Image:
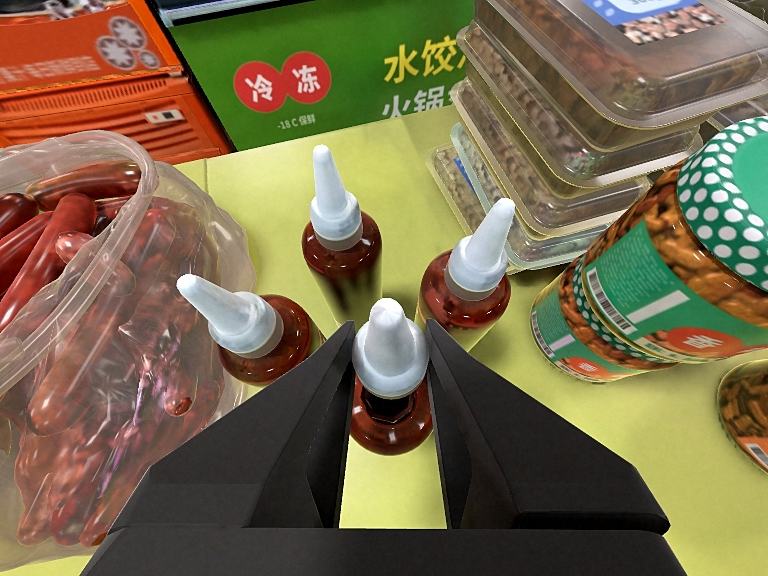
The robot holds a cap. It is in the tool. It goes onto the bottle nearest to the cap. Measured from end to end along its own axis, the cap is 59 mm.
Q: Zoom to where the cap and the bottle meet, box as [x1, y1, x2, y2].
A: [300, 270, 470, 440]
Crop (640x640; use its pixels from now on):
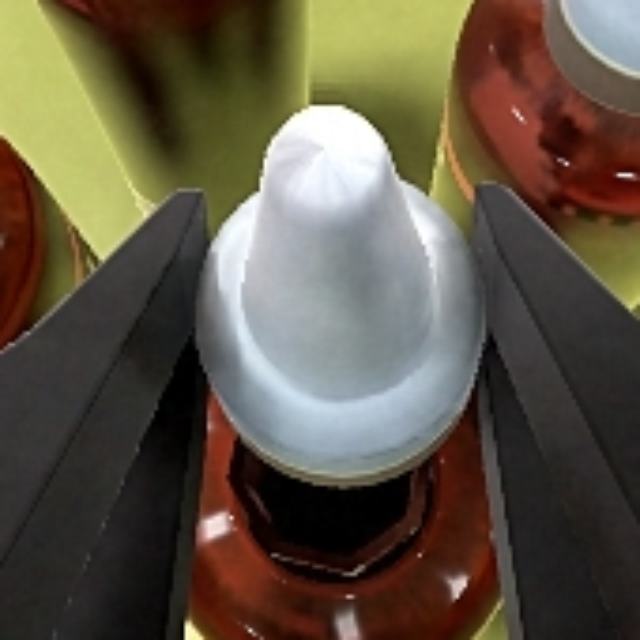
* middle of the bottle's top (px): (331, 458)
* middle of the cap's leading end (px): (343, 349)
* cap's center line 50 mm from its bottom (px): (333, 198)
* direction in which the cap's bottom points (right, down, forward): [0.03, 0.42, 0.91]

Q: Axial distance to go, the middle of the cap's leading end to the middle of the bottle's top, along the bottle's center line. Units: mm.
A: Unclear when looking along the axis: about 0 to 10 mm. A side view would settle it.
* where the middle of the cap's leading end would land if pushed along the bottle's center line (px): (343, 359)

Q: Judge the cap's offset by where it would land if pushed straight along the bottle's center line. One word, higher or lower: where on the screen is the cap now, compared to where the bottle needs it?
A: higher

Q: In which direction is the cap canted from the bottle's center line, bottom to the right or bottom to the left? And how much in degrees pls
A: 0°

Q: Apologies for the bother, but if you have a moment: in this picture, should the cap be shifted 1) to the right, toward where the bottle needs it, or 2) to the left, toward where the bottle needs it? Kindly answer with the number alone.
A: 2

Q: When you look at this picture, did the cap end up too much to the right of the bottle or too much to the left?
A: right
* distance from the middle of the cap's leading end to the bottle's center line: 11 mm
